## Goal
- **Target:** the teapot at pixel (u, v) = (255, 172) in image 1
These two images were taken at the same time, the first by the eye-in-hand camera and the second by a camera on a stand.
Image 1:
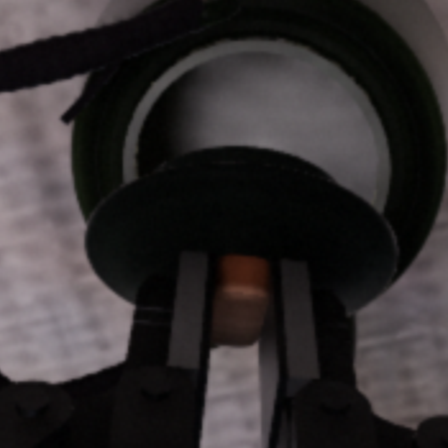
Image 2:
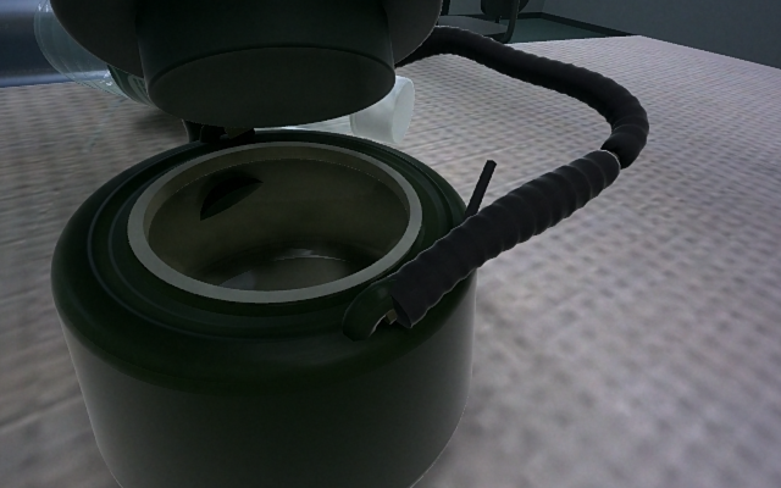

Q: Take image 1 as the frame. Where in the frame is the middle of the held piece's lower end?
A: [243, 206]
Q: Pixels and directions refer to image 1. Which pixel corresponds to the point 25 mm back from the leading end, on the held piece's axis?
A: [236, 315]
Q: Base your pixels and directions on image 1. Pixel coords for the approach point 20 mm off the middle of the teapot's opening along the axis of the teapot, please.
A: [249, 203]
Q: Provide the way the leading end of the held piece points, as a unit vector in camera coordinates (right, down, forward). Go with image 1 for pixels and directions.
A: [0.06, -0.85, 0.53]
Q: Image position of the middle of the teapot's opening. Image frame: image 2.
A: [285, 200]
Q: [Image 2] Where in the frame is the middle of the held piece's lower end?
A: [281, 98]
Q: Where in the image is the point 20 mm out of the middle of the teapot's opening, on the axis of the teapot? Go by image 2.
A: [276, 107]
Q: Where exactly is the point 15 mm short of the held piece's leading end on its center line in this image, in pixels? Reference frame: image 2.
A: [268, 13]
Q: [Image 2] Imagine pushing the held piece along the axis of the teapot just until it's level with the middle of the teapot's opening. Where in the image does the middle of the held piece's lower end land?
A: [290, 199]
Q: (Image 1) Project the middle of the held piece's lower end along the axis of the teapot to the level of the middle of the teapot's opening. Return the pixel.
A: [250, 172]
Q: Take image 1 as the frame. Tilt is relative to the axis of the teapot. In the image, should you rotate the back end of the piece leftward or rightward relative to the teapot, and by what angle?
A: Leftward, 7.0°
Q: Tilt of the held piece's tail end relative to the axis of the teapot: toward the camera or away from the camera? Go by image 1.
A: Away
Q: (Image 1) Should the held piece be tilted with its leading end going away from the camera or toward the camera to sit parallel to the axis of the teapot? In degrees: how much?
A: Away, 36.4°
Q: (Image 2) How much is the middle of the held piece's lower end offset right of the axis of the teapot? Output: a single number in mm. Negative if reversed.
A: 1.0
